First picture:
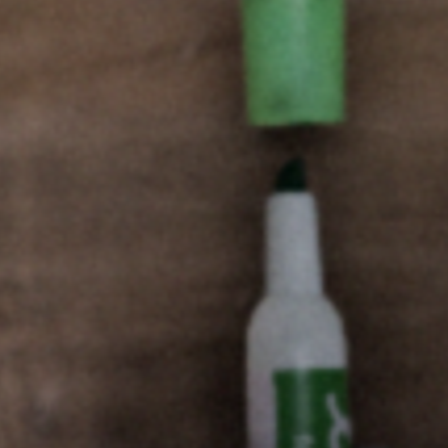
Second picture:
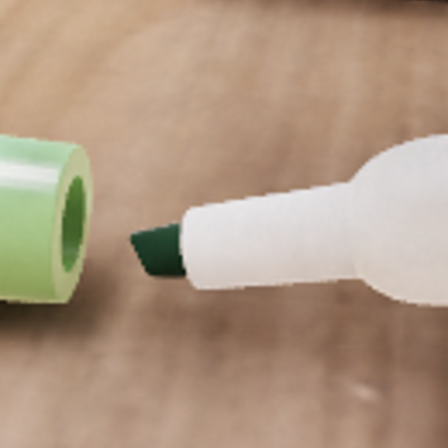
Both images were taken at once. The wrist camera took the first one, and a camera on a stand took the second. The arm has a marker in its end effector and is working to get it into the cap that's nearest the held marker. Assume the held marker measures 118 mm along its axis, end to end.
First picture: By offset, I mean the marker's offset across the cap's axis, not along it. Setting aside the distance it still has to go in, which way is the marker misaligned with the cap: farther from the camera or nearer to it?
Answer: Farther

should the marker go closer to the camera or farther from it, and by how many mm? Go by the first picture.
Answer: closer to the camera, 1.9 mm

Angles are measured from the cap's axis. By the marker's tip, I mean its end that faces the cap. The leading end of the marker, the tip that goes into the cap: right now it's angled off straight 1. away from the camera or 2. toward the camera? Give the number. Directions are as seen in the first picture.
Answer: 1

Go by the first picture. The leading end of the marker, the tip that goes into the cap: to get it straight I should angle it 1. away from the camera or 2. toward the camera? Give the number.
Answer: 2

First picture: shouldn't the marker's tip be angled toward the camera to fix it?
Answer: yes
